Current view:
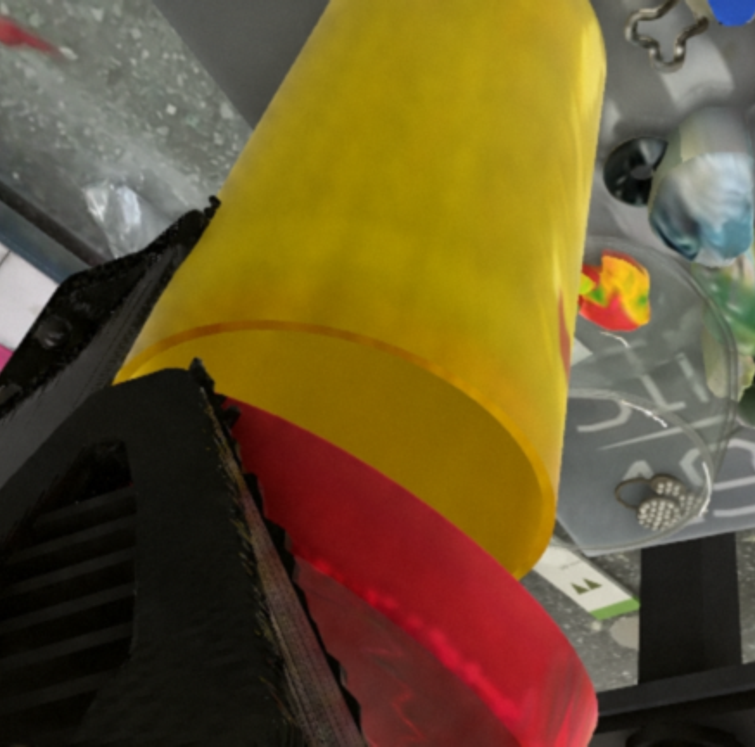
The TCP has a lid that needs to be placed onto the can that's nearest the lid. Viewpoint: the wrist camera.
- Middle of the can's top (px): (321, 490)
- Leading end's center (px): (322, 583)
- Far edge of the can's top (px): (291, 600)
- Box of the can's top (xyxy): [103, 321, 557, 615]
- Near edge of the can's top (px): (364, 333)
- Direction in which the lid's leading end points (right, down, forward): [0.51, -0.71, 0.49]
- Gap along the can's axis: 25.9 mm
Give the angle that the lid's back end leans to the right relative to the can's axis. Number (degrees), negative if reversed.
-17
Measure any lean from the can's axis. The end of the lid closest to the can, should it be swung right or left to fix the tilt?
It should be swung left.
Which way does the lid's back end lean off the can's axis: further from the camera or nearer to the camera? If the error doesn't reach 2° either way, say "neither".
Further
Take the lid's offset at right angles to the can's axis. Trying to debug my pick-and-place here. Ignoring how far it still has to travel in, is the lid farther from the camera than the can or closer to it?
Closer
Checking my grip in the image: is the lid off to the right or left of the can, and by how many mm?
Right, 4.4 mm
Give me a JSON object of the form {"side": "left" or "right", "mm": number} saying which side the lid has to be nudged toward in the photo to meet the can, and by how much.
{"side": "left", "mm": 4.4}
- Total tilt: 20°
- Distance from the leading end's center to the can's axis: 14.3 mm
